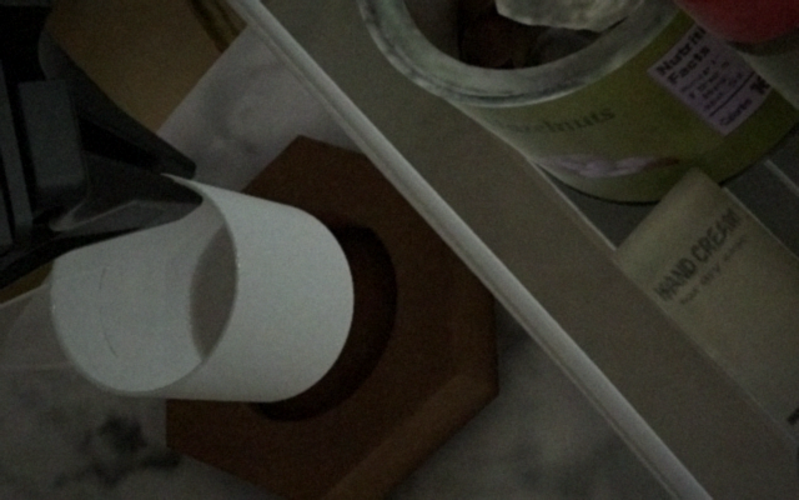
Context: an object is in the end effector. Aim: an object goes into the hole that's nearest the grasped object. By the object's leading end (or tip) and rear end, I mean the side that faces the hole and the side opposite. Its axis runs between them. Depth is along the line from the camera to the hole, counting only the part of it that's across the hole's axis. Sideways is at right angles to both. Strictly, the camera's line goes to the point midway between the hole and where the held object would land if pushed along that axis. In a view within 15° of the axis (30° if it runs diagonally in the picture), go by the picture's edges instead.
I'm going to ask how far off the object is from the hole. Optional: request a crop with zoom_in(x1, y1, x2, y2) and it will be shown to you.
zoom_in(50, 20, 530, 500)
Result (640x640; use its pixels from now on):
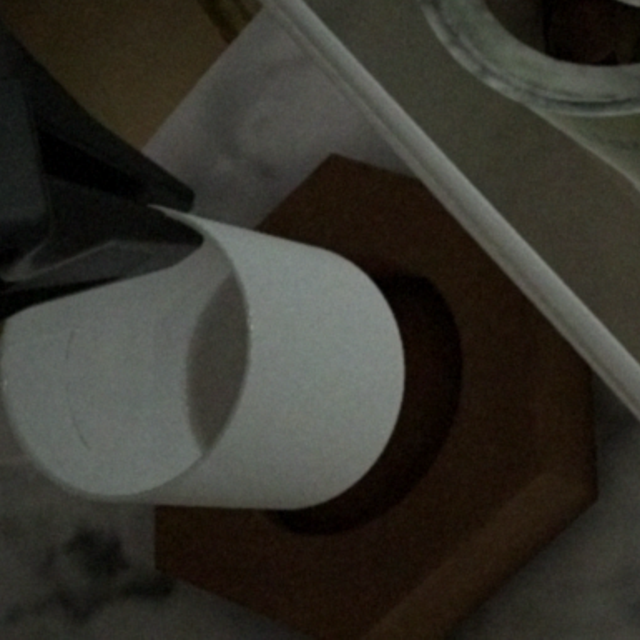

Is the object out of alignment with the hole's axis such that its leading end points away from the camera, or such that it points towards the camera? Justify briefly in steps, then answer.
Leading end at (295, 377)
30 mm back along its center line: (191, 364)
If it were straight, that would be at (187, 321)
The difference has a component of 20.0 px towards the camera
At about 4.76 px/mm, that's 20.0 / 4.76 = 4.2 mm
Its rear end leans asin(4.2 / 30) = 8° that way, so its leading end points away from the camera
Answer: Away

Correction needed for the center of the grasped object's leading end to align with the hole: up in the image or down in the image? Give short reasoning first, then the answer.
Leading end at (295, 377), hole at (337, 393)
Gap along the axis ≈ 11.5 mm
Pushed straight in, it lands at (334, 397)
Its miss has a component of 5.1 px down in the image
Scale that way ≈ 5.98 px/mm
Offset = 5.1 / 5.98 = 0.9 mm
Answer: Up

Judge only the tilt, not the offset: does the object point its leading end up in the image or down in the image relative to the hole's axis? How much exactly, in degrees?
11° up
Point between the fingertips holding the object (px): (185, 223)
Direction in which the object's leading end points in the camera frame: [0.50, 0.09, 0.86]
